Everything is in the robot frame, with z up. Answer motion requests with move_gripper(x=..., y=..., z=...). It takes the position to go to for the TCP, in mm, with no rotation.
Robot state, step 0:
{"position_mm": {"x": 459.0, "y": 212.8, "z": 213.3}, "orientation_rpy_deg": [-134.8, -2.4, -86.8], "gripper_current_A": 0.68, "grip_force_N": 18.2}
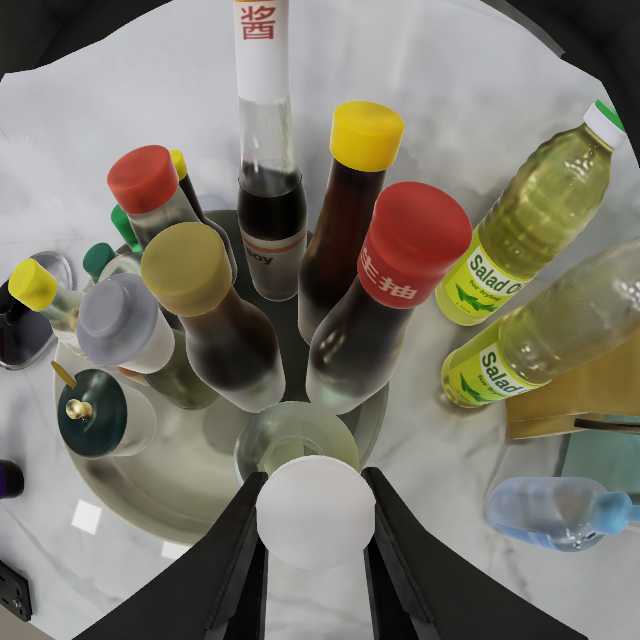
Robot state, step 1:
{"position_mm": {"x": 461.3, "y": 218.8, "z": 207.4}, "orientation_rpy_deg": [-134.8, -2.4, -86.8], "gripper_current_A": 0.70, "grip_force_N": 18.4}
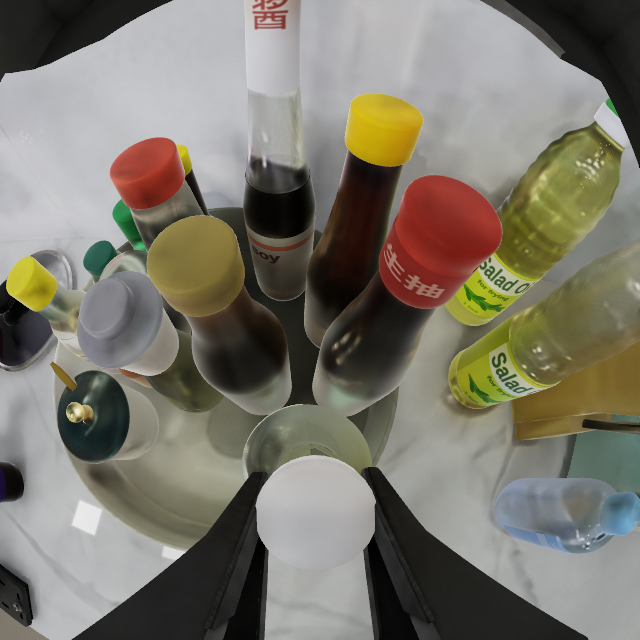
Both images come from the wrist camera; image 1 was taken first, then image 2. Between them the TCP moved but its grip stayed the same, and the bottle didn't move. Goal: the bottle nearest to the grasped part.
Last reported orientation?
[-134.8, -2.4, -86.8]

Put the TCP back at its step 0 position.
move_gripper(x=459.0, y=212.8, z=213.3)
